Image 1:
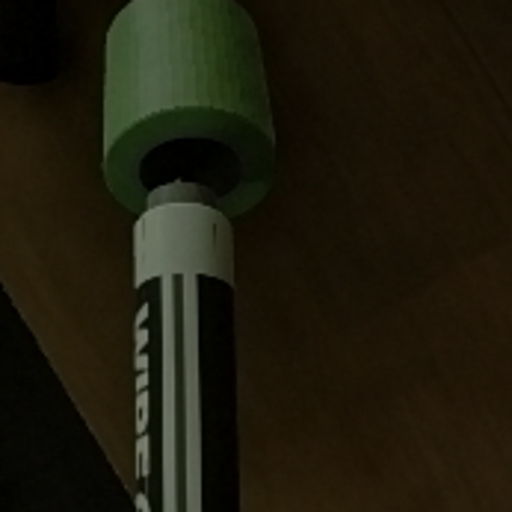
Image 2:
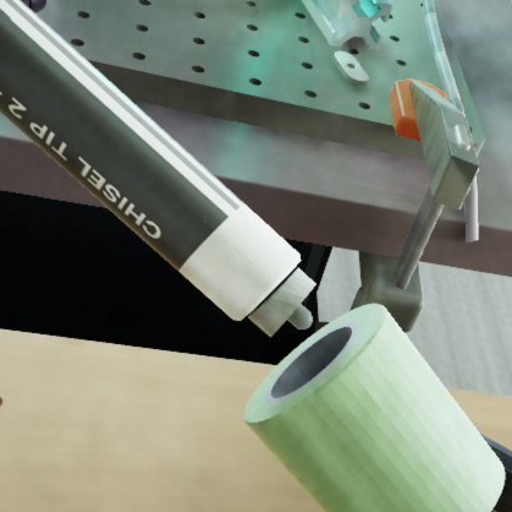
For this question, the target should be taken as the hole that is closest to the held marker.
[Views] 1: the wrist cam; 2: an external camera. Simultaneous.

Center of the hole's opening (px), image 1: (191, 171)
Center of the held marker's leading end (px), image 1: (182, 179)
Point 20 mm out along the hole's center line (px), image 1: (196, 249)
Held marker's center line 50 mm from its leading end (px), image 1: (186, 434)
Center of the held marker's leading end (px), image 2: (310, 326)
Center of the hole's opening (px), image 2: (311, 361)
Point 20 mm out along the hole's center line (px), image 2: (244, 279)
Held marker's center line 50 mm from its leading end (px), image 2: (100, 134)
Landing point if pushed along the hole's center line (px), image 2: (328, 349)
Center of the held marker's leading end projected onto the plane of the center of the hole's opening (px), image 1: (181, 159)
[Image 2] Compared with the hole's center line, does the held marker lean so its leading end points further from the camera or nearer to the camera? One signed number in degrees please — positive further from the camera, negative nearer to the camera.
-9.2
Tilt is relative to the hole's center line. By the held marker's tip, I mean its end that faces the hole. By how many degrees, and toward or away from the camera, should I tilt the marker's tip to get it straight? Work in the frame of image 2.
9.2 degrees, away from the camera.
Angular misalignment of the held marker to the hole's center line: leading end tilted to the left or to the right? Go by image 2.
Right
